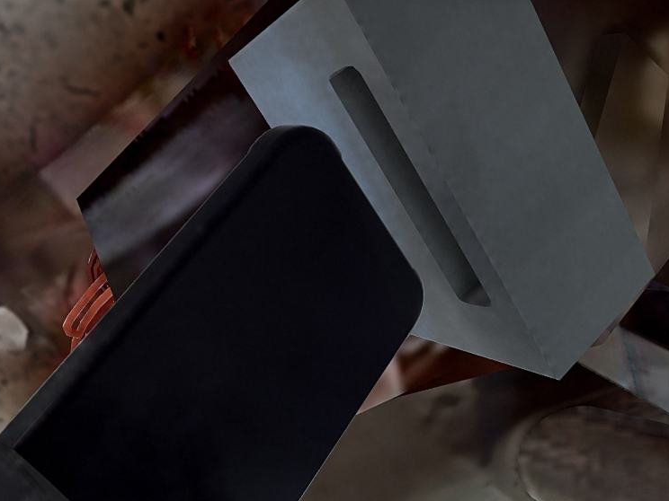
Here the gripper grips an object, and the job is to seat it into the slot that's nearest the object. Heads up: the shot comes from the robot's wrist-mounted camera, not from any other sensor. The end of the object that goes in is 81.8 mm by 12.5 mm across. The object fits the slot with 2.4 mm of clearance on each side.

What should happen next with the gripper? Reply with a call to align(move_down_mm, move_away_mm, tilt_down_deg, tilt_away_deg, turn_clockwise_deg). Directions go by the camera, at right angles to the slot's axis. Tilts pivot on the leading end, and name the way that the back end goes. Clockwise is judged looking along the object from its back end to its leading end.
align(4.6, -0.3, -12, 2, -16)
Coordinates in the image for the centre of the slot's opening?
(413, 196)
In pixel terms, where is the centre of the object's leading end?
(370, 211)
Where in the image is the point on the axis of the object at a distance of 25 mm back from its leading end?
(321, 275)
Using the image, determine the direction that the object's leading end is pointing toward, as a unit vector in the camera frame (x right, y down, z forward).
[0.57, -0.75, 0.33]
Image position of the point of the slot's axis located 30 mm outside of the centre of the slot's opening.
(342, 255)
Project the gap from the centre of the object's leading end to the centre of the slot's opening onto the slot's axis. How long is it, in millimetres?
14.3 mm
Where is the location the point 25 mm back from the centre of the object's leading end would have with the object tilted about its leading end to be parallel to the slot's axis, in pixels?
(307, 263)
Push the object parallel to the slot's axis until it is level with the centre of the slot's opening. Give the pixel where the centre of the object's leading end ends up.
(403, 184)
